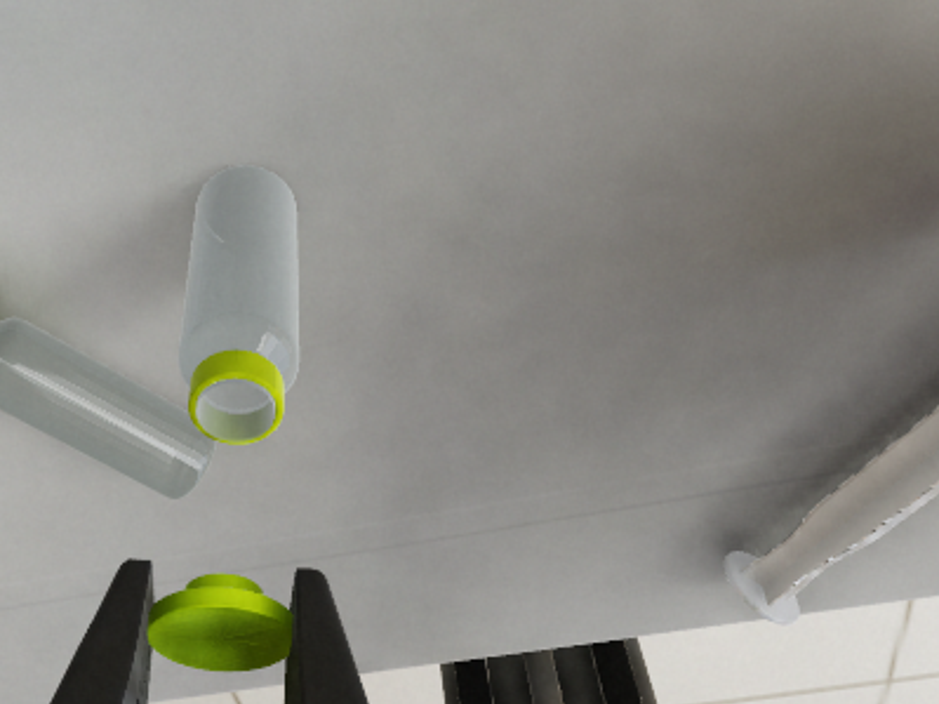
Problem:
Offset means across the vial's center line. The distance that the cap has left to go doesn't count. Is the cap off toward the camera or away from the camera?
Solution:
toward the camera
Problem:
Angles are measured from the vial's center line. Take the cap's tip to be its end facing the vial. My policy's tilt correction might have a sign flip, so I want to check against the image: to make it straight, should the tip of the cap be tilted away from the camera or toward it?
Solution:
The tip should be tilted away from the camera.
